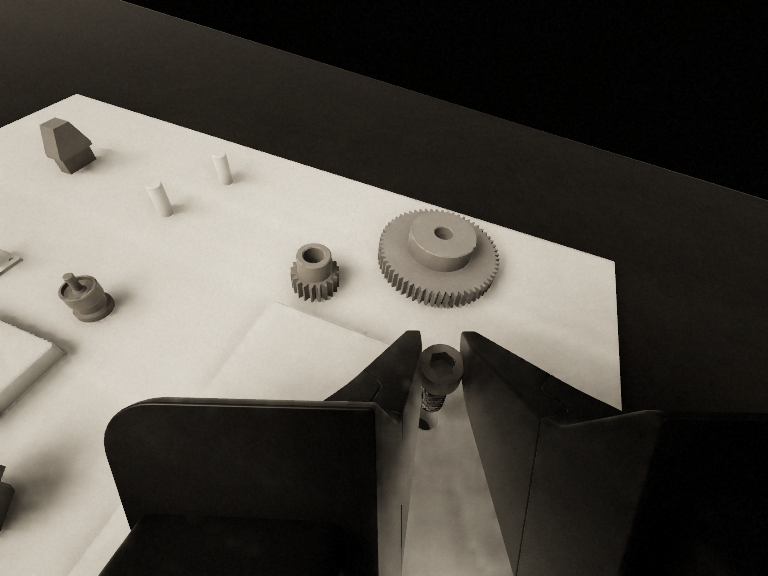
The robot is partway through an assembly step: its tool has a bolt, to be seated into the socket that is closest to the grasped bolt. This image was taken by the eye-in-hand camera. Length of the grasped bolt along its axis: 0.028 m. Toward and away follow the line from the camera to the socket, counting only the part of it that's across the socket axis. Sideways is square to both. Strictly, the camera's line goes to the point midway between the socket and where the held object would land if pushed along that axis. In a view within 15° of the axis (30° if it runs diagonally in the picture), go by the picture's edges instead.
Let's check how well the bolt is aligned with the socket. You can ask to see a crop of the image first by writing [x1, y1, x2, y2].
[380, 350, 480, 450]
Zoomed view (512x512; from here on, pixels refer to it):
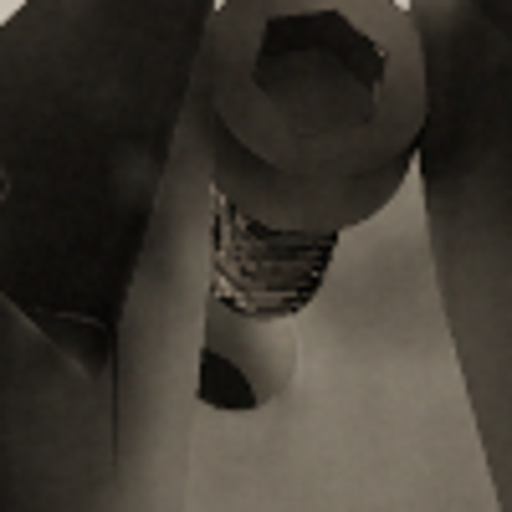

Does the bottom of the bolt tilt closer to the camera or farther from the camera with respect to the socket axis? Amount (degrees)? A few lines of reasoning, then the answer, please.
Bottom at [261, 259]
20 mm back along its center line: [299, 132]
If it were straight, that would be at [328, 124]
The difference has a component of 19.5 px closer to the camera
At about 15.15 px/mm, that's 19.5 / 15.15 = 1.3 mm
Its top leans asin(1.3 / 20) = 4° that way, so its bottom points farther from the camera
Answer: 4° farther

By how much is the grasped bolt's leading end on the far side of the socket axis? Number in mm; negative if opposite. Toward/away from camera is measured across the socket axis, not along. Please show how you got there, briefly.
Bottom at [261, 259], socket at [232, 342]
Gap along the axis ≈ 8.9 mm
Pushed straight in, it lands at [237, 309]
Its miss has a component of 31.3 px farther from the camera
Scale that way ≈ 13.59 px/mm
Offset = 31.3 / 13.59 = 2.3 mm
Answer: 2.3
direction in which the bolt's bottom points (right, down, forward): [-0.01, 0.61, 0.79]
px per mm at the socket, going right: 15.0
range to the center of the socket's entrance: 14.0 cm
